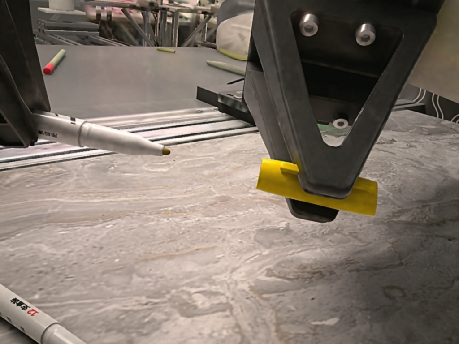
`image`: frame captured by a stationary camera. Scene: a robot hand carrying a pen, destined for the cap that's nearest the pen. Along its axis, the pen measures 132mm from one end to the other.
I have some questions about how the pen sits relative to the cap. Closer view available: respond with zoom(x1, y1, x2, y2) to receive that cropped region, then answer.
zoom(20, 40, 280, 300)
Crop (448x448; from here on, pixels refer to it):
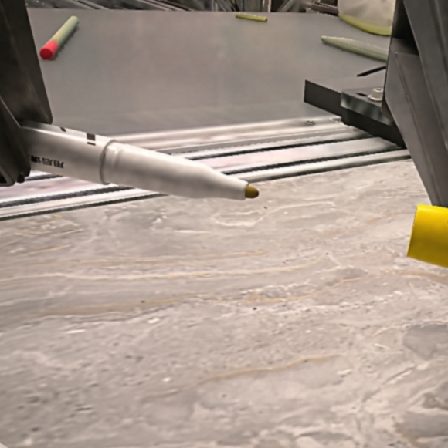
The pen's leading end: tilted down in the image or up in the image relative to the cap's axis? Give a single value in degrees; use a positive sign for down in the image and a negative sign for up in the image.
-0.1
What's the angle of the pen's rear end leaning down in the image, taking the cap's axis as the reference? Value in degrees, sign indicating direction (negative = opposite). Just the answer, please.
0.1
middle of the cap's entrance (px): (412, 230)
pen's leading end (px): (259, 194)
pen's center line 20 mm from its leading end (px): (166, 174)
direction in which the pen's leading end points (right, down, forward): [0.97, 0.21, -0.08]
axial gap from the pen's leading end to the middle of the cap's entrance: 32.4 mm
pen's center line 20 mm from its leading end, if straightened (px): (166, 174)
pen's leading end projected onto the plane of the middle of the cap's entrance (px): (412, 227)
